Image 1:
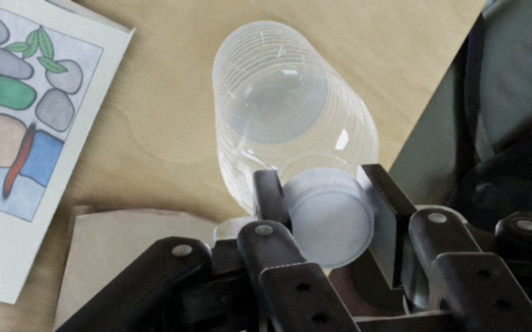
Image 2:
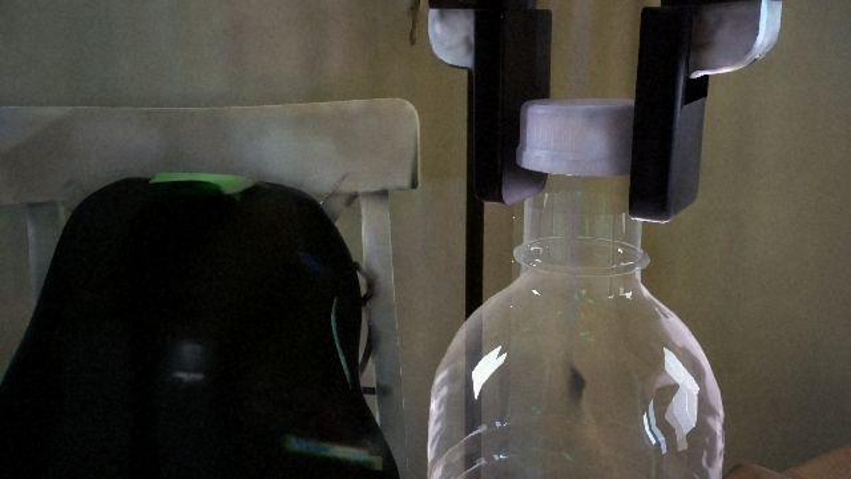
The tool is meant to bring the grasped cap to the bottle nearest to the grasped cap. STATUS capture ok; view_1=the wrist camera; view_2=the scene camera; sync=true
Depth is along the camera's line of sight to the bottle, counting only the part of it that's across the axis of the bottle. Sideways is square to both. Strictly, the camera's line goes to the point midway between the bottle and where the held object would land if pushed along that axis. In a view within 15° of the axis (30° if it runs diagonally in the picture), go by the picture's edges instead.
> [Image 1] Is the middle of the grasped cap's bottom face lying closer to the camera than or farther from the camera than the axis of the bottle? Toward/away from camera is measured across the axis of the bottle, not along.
Closer

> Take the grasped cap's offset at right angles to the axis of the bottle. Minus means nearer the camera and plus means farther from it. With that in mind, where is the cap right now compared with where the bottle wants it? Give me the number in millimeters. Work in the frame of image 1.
-2.2 mm

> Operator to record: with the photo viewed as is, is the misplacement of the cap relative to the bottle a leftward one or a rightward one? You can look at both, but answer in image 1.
Leftward

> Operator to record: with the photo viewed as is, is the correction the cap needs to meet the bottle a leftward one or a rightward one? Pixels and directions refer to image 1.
Rightward

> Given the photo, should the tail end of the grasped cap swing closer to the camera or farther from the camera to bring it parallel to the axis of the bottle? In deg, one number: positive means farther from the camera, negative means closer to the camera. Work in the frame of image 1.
0

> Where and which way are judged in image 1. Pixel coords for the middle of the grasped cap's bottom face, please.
(320, 210)

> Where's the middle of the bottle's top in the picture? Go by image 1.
(314, 190)

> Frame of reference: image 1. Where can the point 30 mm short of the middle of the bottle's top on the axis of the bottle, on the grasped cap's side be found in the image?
(333, 235)

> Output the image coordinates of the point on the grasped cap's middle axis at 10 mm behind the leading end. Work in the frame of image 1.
(326, 226)

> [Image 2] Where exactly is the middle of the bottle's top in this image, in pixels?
(580, 249)

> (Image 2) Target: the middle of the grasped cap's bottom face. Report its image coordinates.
(588, 164)

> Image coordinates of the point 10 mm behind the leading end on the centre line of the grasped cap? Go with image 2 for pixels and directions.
(591, 113)

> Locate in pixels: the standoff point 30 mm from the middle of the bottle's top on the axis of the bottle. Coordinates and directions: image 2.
(587, 101)

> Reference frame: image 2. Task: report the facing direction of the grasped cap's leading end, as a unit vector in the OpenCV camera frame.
[0.01, 0.97, 0.25]

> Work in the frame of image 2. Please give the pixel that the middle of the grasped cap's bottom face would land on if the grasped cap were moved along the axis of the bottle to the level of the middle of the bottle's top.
(584, 252)

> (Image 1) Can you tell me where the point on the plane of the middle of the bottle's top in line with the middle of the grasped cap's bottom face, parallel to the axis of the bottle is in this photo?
(310, 186)

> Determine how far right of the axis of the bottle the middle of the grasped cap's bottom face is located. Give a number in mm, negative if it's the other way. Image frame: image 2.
0.8
